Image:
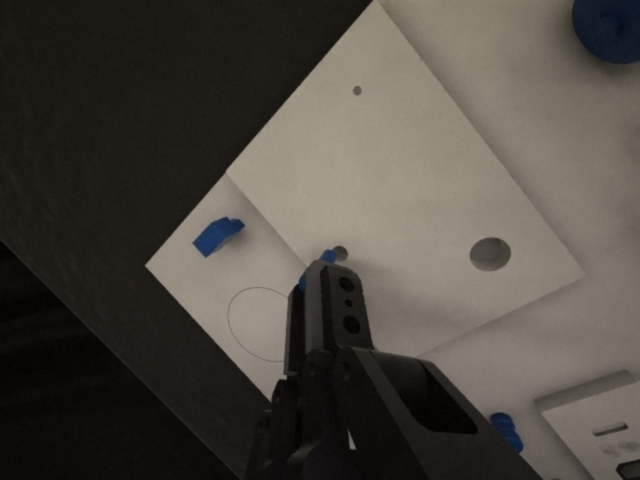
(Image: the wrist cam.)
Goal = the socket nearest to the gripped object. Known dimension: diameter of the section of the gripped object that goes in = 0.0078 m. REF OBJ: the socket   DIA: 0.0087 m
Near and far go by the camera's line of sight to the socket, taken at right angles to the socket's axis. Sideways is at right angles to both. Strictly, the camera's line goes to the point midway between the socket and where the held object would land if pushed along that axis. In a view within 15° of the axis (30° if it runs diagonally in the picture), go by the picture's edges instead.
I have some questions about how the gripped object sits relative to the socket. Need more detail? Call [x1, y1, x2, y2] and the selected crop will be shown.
[300, 210, 400, 310]
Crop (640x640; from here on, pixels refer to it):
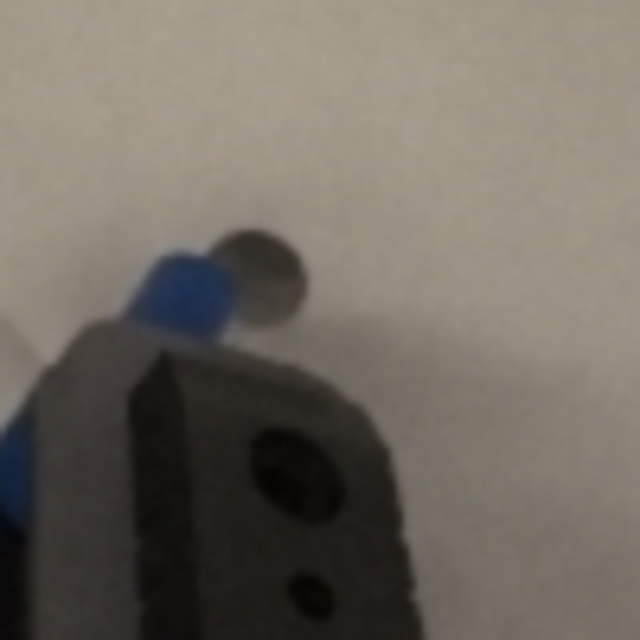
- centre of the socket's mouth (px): (253, 281)
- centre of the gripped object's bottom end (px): (192, 291)
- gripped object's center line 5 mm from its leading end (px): (173, 324)
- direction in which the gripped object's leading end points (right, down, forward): [0.33, -0.45, 0.83]
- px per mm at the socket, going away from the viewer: 10.8
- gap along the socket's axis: 9.1 mm
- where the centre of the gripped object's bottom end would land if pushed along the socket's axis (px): (215, 253)
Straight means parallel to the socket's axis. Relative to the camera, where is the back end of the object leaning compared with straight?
Away from the camera
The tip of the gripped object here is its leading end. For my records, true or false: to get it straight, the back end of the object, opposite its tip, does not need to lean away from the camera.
True
